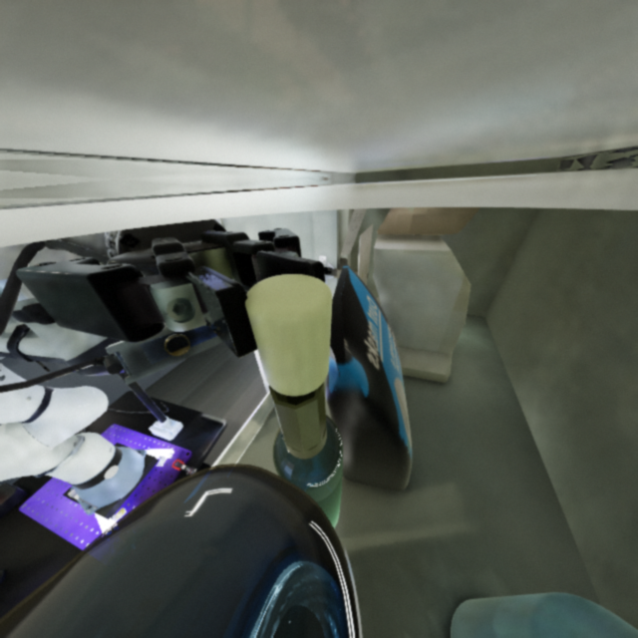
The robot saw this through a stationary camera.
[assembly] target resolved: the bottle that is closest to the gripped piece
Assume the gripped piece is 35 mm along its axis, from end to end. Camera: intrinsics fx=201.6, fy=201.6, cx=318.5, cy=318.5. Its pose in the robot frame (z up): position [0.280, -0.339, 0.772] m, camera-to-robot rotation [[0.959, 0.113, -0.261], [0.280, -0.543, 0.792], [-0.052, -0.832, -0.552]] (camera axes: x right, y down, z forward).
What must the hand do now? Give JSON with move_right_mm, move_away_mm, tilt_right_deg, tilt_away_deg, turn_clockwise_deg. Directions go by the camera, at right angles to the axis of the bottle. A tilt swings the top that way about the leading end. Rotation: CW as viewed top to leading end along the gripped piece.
{"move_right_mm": -1.3, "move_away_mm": -4.7, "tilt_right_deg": -3, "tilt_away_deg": 4, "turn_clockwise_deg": 0}
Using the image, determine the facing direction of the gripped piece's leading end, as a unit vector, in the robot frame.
[-0.07, 0.04, -1.00]
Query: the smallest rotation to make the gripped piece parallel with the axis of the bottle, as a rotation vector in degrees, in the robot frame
[-2, -4, 0]
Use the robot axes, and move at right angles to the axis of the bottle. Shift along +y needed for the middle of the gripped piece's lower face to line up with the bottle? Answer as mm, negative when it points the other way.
-4.7
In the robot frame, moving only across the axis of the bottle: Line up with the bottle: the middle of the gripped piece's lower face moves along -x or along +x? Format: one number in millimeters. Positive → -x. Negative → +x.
-1.1
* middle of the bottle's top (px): [296, 383]
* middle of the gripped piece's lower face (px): [297, 368]
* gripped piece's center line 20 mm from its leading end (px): [293, 328]
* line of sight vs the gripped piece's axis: 40 deg
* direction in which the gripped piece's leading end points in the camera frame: [-0.01, 0.80, 0.60]
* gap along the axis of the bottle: 3.0 mm
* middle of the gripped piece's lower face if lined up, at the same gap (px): [295, 378]
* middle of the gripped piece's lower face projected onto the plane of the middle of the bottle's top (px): [298, 373]
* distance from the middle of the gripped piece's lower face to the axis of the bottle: 4.9 mm
